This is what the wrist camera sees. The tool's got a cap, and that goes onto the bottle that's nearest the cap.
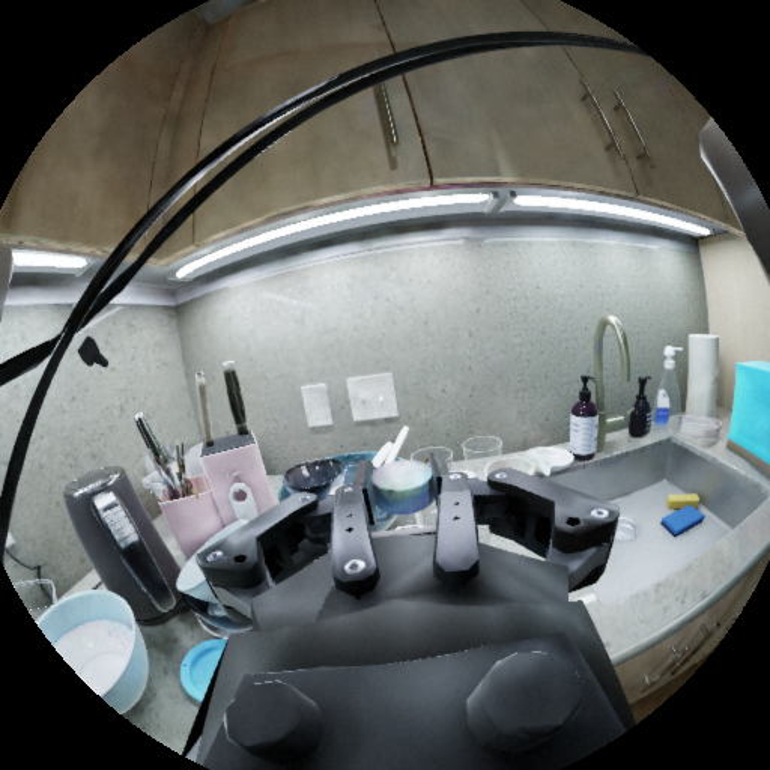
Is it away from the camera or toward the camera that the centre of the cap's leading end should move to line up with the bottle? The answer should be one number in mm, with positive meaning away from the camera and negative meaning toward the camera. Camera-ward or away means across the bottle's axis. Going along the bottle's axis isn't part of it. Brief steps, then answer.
Lower end at (404, 496), bottle at (410, 539)
Gap along the axis ≈ 19.2 mm
Pushed straight on, it lands at (408, 523)
Its miss has a component of 16.3 px away from the camera
Scale that way ≈ 1.07 px/mm
Offset = 16.3 / 1.07 = 15.2 mm
Answer: -15.2
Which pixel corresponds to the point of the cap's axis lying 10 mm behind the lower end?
(403, 481)
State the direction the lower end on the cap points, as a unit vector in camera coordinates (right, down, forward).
[0.13, 0.97, 0.22]
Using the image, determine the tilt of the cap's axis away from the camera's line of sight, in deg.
55 degrees
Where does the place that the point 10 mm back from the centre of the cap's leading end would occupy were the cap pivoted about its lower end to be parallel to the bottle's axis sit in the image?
(402, 481)
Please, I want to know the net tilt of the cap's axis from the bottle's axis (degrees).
3 degrees
